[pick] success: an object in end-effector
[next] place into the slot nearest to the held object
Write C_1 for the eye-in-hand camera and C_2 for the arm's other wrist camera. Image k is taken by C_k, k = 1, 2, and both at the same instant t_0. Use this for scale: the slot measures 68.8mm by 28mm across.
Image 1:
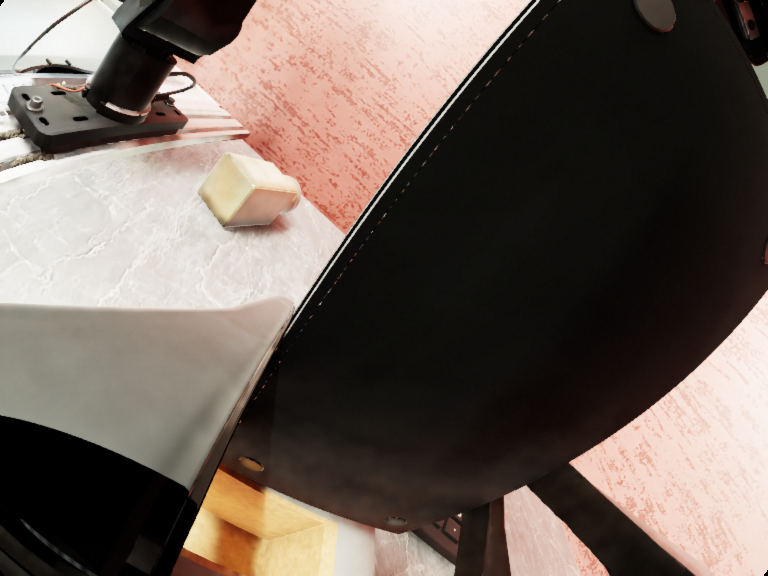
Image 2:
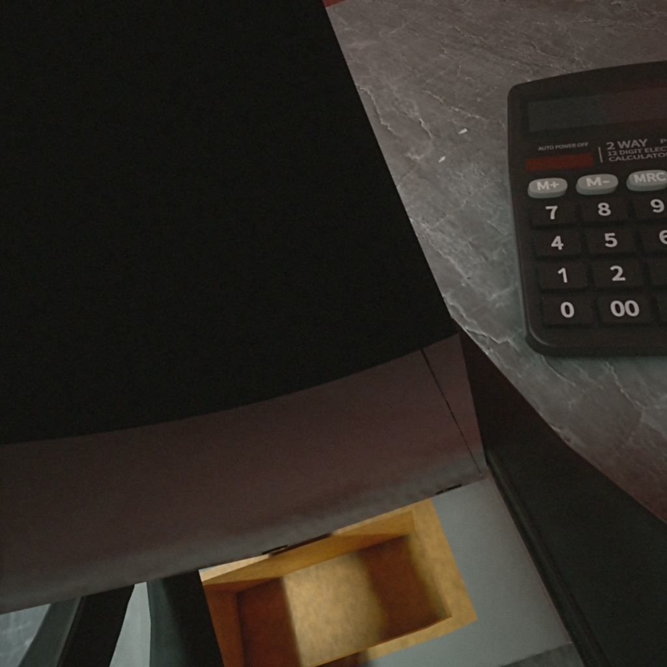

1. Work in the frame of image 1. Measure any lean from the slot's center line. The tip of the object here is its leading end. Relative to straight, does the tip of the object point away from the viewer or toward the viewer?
away
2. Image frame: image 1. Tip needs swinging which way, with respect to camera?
Toward the camera.
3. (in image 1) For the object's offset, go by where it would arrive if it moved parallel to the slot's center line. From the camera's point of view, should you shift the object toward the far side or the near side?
The near side
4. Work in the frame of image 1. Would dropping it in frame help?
Yes
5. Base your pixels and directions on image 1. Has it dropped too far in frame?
No
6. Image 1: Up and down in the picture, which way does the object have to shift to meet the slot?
Down
